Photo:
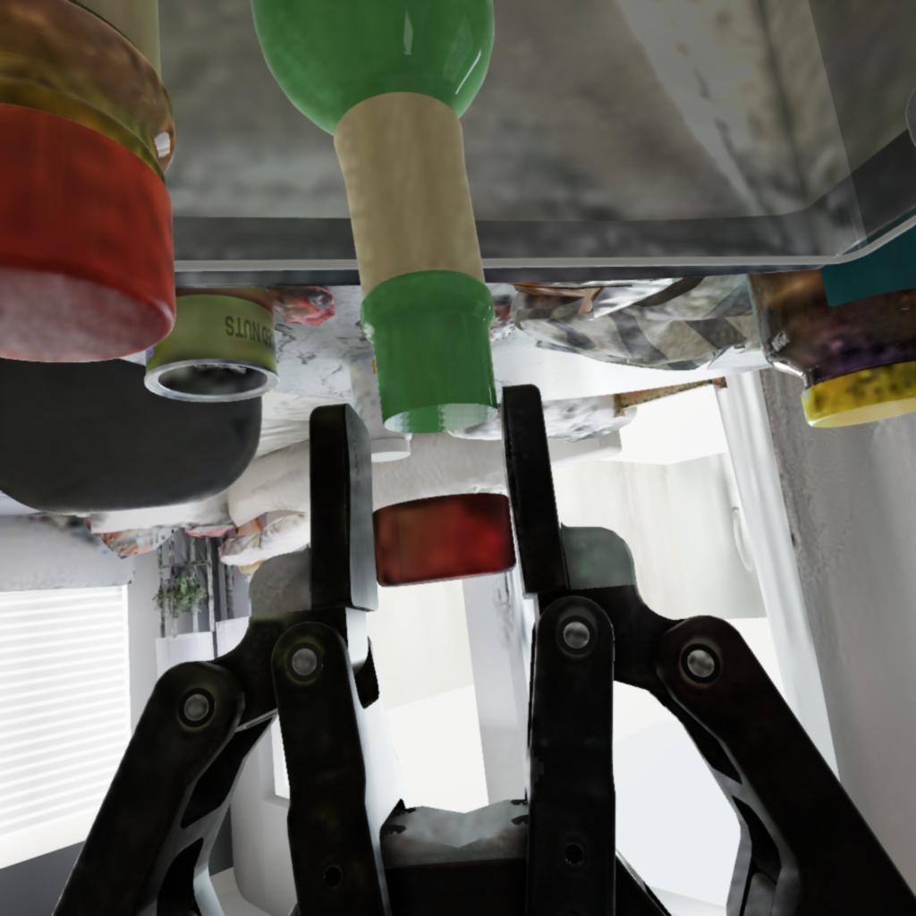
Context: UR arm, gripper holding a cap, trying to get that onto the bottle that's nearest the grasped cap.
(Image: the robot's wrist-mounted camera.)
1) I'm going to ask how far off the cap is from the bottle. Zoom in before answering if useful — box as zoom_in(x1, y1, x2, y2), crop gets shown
zoom_in(230, 340, 490, 600)
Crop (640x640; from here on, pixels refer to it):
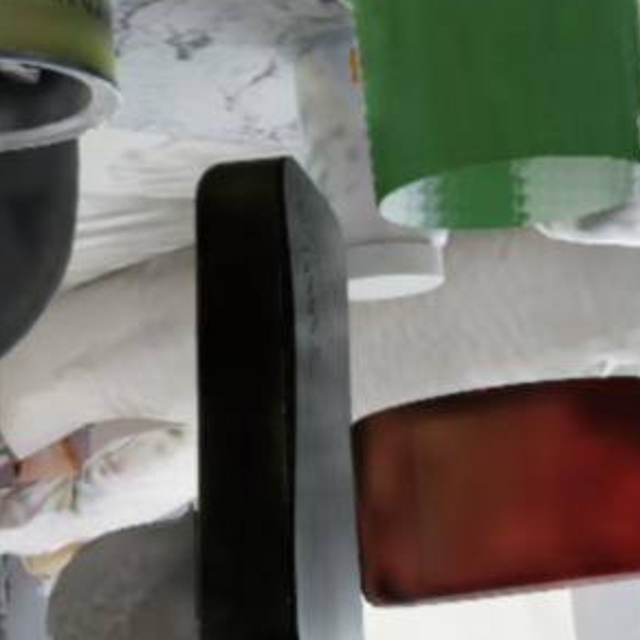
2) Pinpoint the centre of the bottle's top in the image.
(519, 196)
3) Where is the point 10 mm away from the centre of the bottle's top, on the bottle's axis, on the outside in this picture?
(534, 327)
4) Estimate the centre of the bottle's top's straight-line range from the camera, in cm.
11.8 cm
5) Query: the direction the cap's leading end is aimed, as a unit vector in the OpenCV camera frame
[-0.12, -0.97, 0.21]
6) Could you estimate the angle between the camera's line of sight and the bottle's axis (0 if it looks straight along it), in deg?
76°
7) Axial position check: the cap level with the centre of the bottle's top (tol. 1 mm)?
No
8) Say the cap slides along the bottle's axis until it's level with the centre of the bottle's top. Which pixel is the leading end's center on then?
(493, 196)
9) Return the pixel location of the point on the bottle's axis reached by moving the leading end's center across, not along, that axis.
(543, 406)
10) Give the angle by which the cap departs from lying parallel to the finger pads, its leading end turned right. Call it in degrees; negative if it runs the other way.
-2
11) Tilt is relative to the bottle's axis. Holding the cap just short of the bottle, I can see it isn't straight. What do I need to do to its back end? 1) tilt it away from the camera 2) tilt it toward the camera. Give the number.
1
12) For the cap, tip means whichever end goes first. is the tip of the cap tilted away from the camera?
yes
